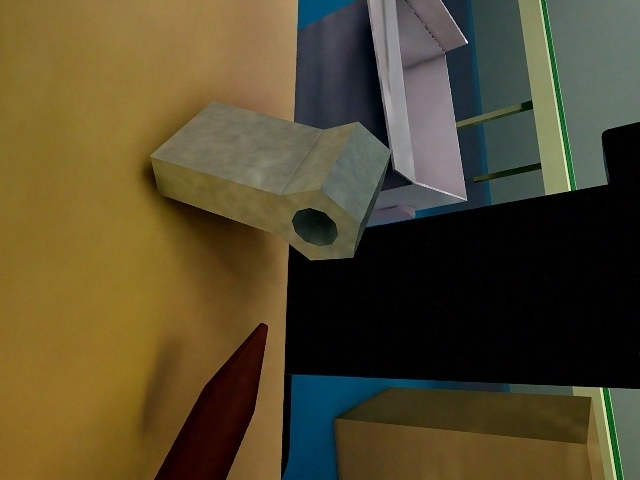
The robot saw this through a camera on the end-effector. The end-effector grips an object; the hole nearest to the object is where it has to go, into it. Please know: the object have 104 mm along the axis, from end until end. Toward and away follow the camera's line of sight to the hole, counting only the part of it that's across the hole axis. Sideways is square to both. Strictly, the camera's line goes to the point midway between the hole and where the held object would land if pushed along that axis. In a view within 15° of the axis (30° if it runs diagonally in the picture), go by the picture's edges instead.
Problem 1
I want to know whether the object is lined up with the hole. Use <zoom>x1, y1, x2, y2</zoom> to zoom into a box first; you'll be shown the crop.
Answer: <zoom>60, 130, 410, 480</zoom>
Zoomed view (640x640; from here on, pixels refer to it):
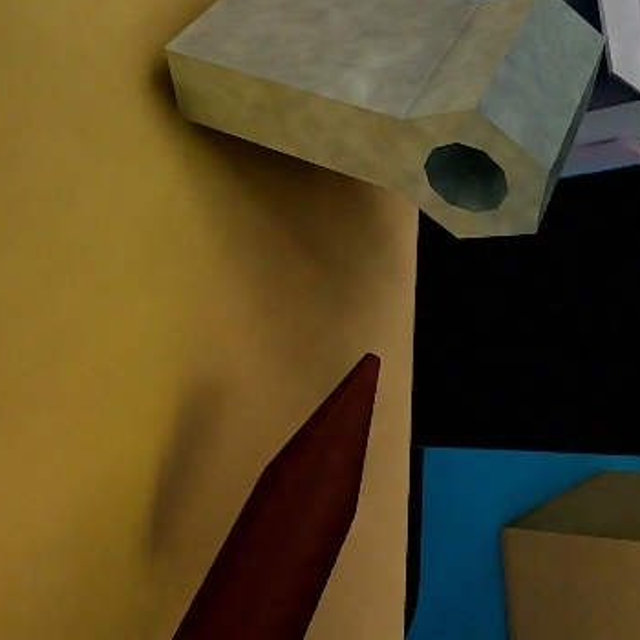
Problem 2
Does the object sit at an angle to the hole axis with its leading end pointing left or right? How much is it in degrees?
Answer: left, 2 degrees
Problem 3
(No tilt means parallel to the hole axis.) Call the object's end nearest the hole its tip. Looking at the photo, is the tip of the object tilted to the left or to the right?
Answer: To the left.
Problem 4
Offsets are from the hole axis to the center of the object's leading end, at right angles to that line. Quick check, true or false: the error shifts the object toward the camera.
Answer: False
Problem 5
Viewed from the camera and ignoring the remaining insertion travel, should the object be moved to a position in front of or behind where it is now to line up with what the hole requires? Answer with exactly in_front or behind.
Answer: in_front
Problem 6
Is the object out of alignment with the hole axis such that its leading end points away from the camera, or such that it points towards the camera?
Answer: away
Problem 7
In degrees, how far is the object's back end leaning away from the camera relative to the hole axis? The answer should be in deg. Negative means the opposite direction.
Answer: -5
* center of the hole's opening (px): [465, 179]
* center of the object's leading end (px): [372, 358]
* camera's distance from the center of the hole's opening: 10.4 cm
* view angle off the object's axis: 56 degrees
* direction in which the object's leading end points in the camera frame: [0.27, -0.62, 0.74]
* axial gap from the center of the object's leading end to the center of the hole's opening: 29 mm
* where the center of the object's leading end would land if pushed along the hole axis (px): [463, 186]
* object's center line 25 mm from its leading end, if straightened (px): [253, 582]
